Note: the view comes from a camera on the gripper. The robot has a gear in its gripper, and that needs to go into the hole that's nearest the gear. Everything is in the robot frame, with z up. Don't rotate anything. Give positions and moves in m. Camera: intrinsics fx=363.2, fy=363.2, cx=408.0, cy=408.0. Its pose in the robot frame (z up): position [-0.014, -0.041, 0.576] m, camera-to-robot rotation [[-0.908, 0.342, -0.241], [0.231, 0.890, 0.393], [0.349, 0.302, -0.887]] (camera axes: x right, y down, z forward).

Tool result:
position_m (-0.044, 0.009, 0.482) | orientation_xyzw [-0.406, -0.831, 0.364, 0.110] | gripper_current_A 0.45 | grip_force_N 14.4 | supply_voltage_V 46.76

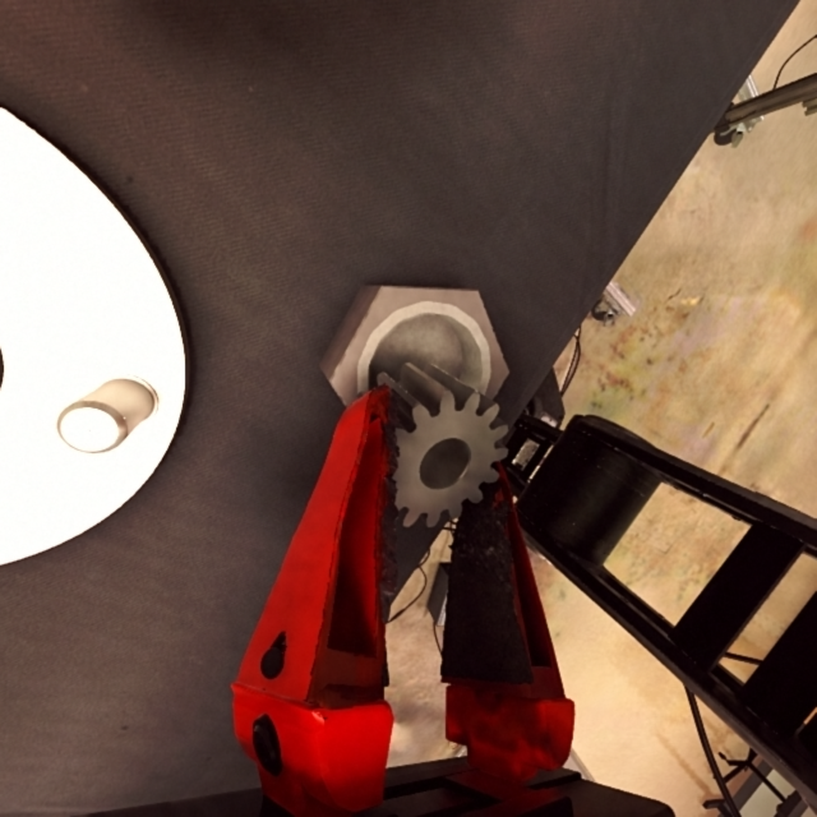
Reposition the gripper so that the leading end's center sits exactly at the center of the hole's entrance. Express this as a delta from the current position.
(-0.014, -0.010, -0.010)
